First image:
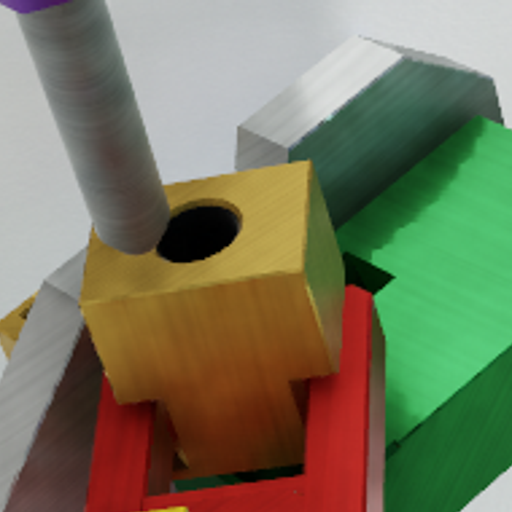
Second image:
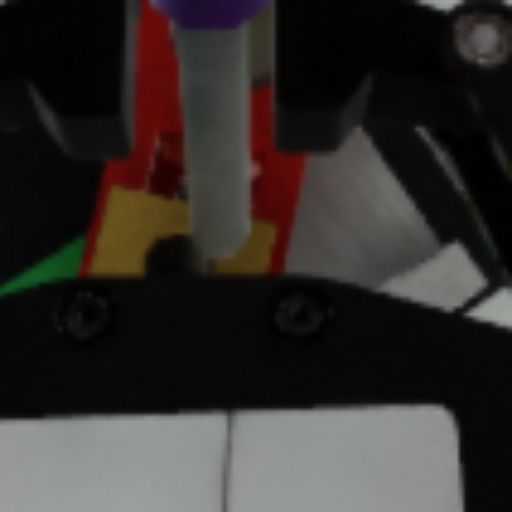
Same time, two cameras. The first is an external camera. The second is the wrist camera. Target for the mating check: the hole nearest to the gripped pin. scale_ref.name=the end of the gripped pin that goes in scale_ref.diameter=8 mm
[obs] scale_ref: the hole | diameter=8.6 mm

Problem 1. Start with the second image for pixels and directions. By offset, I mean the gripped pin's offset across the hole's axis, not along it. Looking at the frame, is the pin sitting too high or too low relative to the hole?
Too high
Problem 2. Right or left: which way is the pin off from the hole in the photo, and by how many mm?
Right, 6 mm
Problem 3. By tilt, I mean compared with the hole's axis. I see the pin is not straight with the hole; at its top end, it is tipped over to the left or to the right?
It is tipped to the left.
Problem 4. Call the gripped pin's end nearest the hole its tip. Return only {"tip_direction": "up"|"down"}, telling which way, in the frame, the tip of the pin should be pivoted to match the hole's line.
{"tip_direction": "up"}
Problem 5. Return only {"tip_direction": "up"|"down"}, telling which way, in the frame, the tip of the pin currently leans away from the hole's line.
{"tip_direction": "down"}
